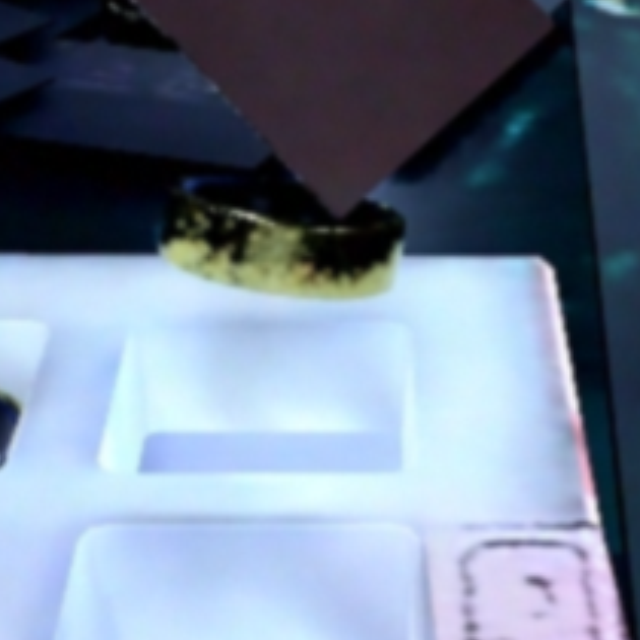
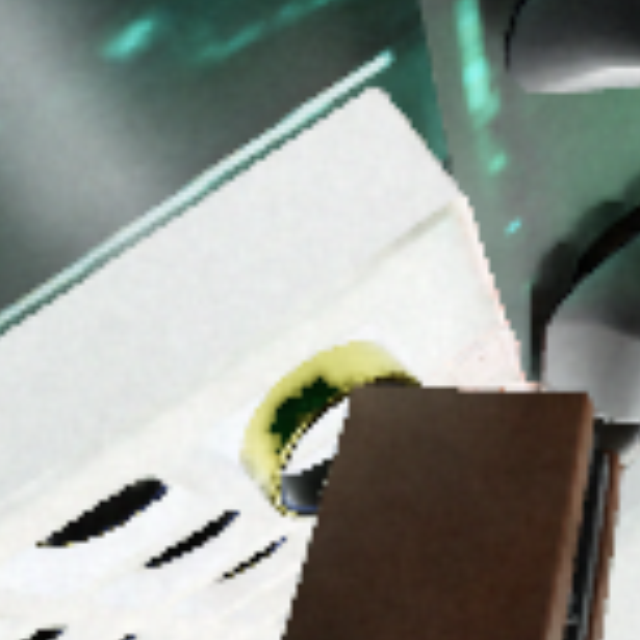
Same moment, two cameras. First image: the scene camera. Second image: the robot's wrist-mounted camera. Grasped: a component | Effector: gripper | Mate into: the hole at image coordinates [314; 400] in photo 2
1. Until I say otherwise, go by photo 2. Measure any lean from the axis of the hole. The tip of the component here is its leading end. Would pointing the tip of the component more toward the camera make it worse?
No

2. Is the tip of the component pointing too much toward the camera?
No

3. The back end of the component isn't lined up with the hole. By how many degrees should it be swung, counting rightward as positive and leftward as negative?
-7.5°

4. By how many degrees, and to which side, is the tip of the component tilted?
7.5° to the left

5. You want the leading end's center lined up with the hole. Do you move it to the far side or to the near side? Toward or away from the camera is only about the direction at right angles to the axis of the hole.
Far side

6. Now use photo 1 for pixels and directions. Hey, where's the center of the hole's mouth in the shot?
(264, 392)

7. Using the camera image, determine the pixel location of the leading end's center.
(277, 270)

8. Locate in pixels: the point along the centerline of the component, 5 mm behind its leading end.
(284, 221)

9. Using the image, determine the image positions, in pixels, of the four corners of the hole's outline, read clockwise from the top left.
(133, 322), (408, 323), (413, 471), (98, 471)

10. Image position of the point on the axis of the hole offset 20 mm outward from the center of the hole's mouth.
(259, 196)

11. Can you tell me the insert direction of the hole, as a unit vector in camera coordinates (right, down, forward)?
[-0.01, 0.89, 0.45]

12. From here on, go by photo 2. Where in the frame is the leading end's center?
(318, 413)

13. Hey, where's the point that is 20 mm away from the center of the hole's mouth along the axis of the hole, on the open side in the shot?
(397, 522)

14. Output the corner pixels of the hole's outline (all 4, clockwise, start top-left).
(198, 438), (379, 316), (414, 366), (259, 471)

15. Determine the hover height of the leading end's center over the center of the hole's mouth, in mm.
5.9

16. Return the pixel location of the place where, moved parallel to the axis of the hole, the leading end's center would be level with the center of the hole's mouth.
(293, 375)

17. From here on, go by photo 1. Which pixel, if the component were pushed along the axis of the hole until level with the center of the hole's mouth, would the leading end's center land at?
(278, 323)
